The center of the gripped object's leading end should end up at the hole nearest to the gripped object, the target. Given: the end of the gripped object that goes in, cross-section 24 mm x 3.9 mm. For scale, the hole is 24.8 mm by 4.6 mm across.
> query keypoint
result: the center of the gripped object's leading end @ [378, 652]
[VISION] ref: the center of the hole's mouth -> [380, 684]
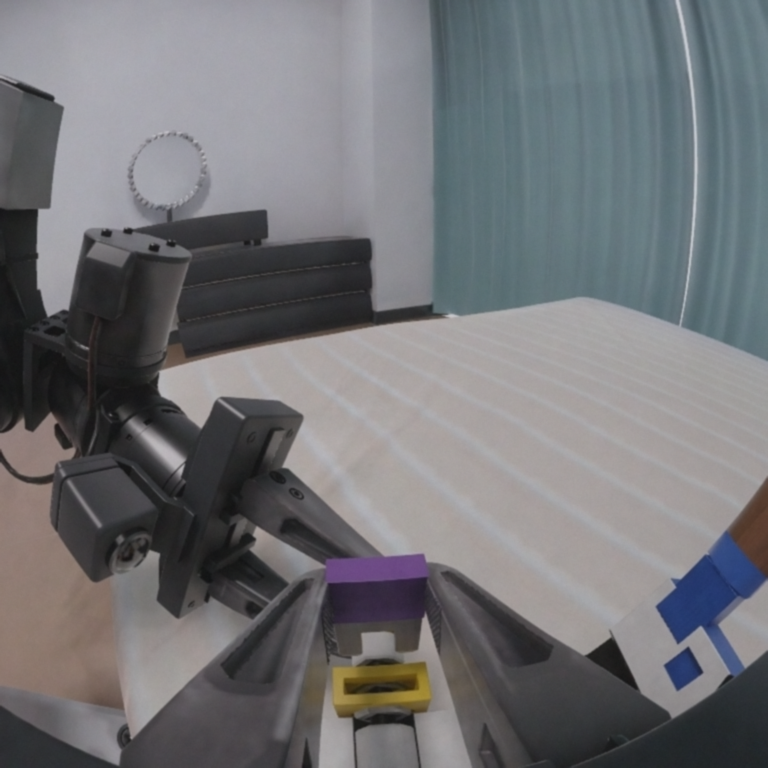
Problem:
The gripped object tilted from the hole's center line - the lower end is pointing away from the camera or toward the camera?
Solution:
toward
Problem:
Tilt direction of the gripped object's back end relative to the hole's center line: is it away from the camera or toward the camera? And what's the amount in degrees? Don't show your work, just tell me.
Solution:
away, 5 degrees
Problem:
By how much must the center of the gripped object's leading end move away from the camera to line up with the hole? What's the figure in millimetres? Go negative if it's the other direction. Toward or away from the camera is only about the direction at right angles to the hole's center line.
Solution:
-6.4
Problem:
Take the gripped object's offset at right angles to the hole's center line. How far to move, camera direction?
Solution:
6.4 mm toward the camera.
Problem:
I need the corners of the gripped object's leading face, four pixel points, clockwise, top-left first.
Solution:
[342, 650], [414, 645], [415, 652], [342, 657]
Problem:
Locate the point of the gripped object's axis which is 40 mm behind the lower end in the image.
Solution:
[376, 574]
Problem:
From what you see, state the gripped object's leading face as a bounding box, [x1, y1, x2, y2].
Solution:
[342, 645, 415, 657]
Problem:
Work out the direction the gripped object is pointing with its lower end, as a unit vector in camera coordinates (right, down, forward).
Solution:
[0.00, 0.94, 0.35]
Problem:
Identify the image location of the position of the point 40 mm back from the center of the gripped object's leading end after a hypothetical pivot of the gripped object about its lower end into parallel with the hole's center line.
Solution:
[376, 585]
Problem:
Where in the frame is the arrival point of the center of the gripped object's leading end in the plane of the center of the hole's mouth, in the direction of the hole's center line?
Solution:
[379, 668]
